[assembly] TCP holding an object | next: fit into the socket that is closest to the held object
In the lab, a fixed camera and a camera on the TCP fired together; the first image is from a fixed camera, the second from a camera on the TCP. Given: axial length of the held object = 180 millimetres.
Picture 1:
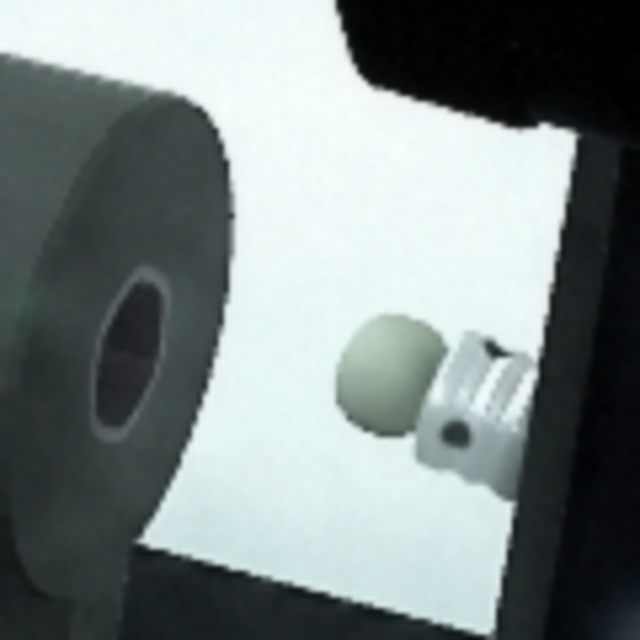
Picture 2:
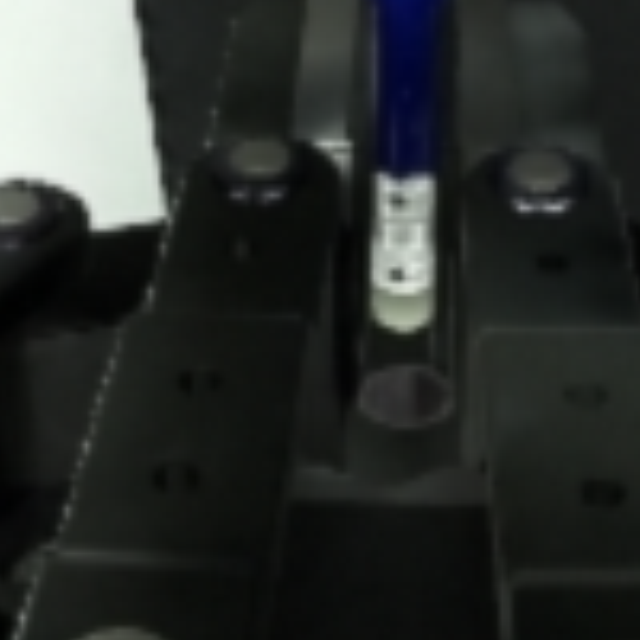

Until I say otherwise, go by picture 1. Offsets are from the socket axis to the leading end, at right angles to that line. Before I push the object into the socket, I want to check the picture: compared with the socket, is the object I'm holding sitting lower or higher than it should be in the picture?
higher
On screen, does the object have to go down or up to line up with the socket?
Down
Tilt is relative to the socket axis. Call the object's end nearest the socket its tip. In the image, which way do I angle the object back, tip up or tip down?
Tip down
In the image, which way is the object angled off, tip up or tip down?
Tip up
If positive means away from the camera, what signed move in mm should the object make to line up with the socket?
+1.7 mm
